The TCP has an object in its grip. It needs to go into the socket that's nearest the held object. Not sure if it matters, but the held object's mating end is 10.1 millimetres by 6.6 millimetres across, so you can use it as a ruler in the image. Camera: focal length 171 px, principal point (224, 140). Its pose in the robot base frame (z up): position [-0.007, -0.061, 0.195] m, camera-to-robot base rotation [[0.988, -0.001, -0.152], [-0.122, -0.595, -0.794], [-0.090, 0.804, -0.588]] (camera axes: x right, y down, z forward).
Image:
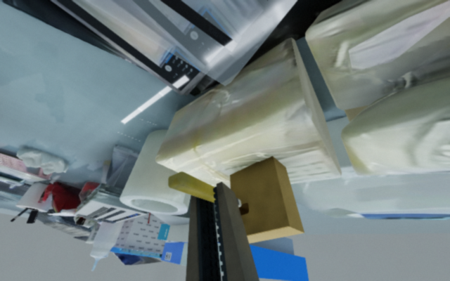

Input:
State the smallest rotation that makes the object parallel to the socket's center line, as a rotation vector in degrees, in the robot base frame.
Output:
[-6, -5, 18]
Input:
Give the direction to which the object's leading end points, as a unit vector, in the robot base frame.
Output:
[0.32, -0.94, -0.14]
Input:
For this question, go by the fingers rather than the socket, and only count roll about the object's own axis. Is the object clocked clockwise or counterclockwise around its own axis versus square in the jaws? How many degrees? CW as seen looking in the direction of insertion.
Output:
Can't tell exactly from this view: somewhere between 17 degrees clockwise and 11 degrees counterclockwise. I'd look again from closer, or from another side.
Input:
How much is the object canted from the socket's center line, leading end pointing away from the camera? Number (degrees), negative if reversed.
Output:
19
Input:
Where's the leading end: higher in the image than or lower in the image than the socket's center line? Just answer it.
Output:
higher
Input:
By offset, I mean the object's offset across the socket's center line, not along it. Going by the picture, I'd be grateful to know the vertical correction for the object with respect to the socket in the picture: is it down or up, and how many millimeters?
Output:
Down, 1.8 mm
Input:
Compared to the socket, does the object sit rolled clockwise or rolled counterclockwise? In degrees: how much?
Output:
Hard to tell from this view: probably between 4 degrees clockwise and 25 degrees counterclockwise. A closer look or another angle would help.
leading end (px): (236, 204)
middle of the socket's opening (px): (243, 209)
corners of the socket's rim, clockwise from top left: (237, 205), (248, 202), (249, 213), (237, 216)
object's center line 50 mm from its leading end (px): (207, 192)
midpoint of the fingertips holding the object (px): (214, 197)
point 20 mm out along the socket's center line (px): (228, 203)
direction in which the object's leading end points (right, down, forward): [0.44, 0.45, 0.78]
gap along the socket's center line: 10.4 mm
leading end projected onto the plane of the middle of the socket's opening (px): (243, 207)
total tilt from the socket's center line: 19 degrees
